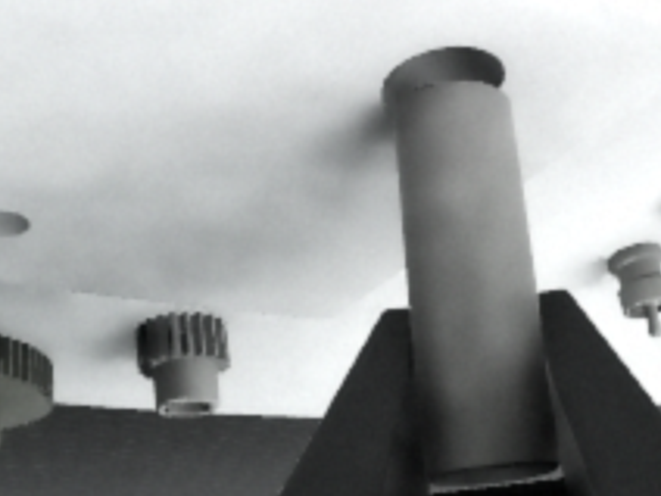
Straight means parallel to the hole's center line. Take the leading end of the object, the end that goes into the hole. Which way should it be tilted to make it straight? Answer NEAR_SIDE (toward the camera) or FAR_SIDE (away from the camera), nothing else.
FAR_SIDE
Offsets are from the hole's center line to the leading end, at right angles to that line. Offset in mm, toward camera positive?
-1.7 mm
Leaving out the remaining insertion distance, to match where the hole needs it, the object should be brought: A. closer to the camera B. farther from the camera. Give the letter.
A
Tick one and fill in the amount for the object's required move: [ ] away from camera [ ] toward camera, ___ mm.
Toward camera, 1.7 mm
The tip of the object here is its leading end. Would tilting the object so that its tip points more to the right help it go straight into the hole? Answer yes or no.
no
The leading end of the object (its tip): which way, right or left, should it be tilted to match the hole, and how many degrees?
Left, 6°
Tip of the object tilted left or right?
Right
